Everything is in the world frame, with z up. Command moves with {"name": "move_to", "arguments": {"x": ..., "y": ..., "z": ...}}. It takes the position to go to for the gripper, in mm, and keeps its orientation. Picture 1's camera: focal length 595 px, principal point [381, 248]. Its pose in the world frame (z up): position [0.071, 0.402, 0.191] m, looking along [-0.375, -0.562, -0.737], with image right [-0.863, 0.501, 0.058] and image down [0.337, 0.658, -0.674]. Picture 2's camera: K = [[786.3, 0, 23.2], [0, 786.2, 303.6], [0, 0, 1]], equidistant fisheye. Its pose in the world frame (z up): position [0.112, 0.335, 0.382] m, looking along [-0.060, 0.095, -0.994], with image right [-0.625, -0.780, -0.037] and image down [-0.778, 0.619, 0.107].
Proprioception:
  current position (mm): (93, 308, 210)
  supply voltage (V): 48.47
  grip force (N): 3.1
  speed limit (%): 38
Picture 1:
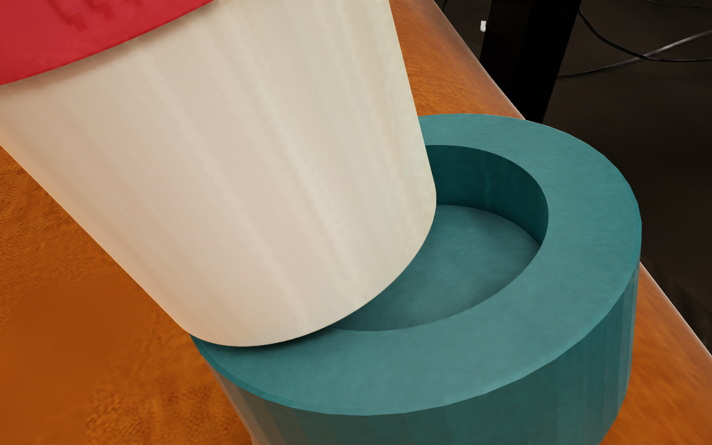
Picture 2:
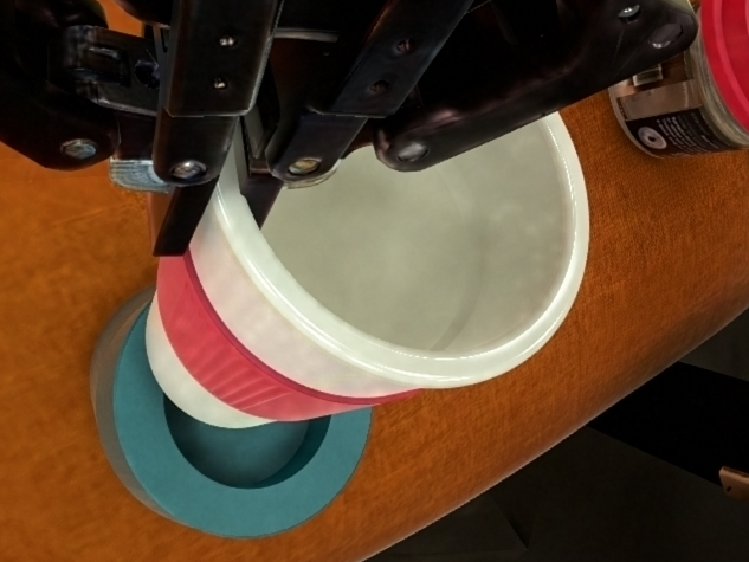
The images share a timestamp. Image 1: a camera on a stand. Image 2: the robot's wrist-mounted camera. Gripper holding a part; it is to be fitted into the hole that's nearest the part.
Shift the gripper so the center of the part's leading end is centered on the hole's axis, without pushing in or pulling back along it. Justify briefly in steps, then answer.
Now at (93, 308, 210)
Move by (-22, 6, 5)
x: 93 - 22 = 71
y: 308 + 6 = 314
z: 210 + 5 = 215
Answer: {"name": "move_to", "arguments": {"x": 71, "y": 314, "z": 215}}
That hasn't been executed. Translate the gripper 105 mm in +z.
{"name": "move_to", "arguments": {"x": 93, "y": 308, "z": 315}}
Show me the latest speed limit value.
38%
